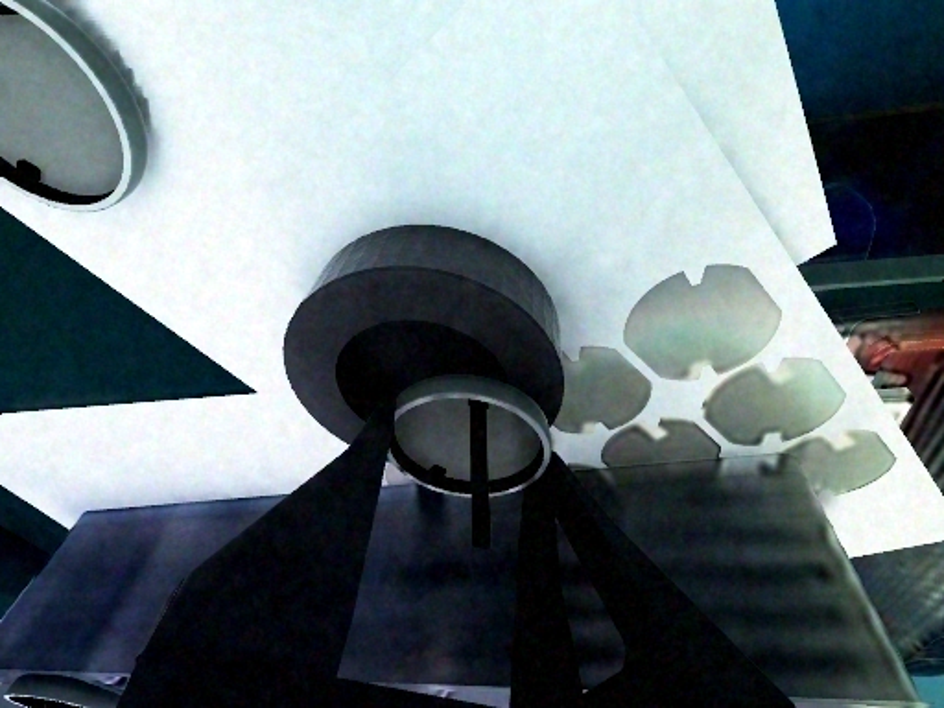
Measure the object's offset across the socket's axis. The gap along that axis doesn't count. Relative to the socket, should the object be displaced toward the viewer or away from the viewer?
Toward the viewer
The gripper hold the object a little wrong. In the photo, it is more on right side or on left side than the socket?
Right side
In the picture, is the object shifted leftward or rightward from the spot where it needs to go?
It's shifted rightward.
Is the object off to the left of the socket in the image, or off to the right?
It's off to the right.
